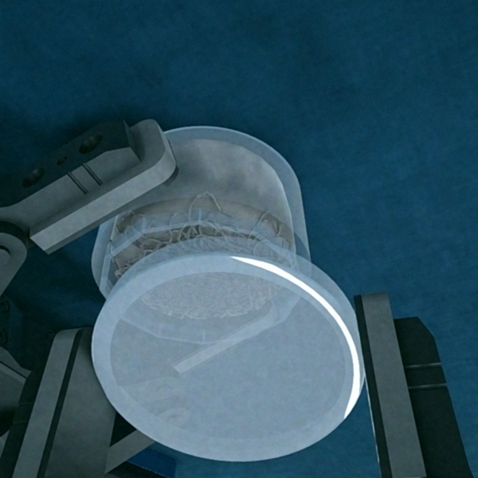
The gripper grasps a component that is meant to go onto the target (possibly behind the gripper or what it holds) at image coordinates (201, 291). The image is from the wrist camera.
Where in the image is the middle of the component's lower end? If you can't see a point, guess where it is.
[229, 350]
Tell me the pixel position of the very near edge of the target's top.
[201, 220]
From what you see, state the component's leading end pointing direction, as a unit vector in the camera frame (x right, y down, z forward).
[0.08, -0.49, 0.87]
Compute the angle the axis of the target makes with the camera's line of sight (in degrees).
53
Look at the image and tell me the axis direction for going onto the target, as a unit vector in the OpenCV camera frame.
[0.00, -0.74, 0.67]
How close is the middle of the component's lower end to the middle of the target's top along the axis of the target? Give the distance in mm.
21 mm
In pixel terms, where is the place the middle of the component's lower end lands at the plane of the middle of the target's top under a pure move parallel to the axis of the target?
[229, 278]
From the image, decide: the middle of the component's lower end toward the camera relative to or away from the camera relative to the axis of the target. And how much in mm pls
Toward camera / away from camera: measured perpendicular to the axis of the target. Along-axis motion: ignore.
6 mm toward
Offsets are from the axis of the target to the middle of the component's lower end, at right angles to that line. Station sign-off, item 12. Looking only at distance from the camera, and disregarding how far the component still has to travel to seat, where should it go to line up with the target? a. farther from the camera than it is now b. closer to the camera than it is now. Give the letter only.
a
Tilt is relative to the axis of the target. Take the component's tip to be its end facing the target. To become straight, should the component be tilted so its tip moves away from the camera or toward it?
It should be tilted so its tip moves toward the camera.
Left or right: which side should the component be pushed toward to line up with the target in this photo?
left
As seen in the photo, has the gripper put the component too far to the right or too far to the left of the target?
It has put it too far to the right.
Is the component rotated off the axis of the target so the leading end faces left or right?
right
